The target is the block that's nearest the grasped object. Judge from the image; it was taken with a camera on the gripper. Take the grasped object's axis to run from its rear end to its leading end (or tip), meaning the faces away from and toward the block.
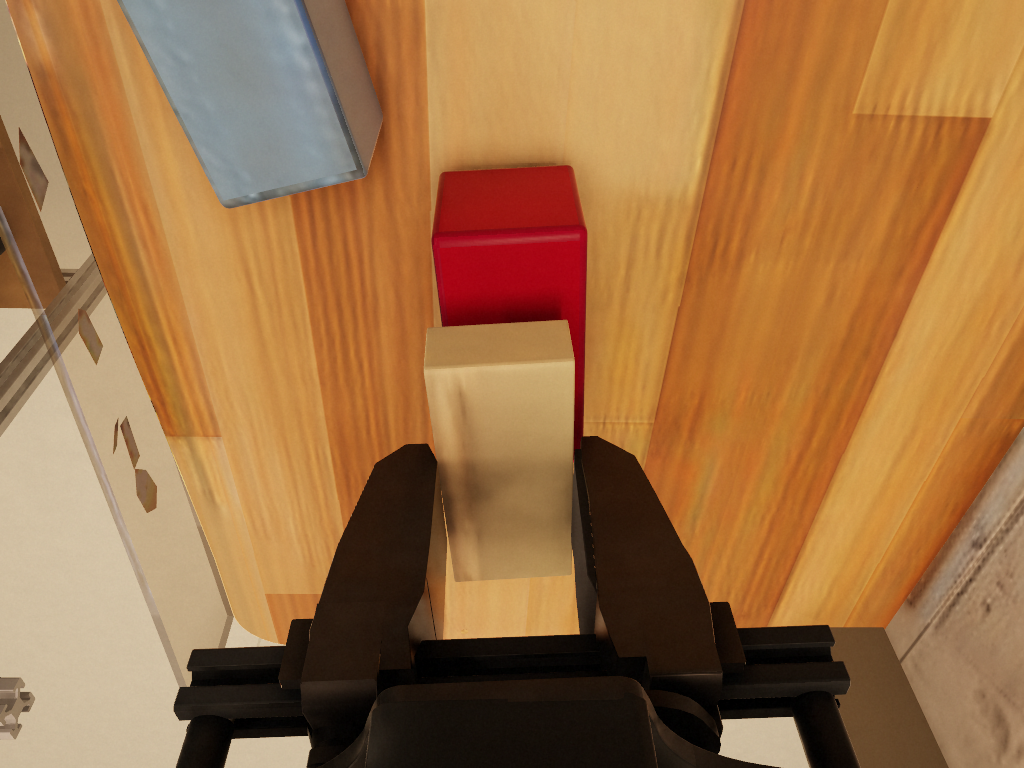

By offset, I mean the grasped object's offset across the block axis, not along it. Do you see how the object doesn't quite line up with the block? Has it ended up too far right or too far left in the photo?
It's ended up too far left.
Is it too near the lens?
No
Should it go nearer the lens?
Yes
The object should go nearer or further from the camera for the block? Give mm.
Nearer, 11 mm.
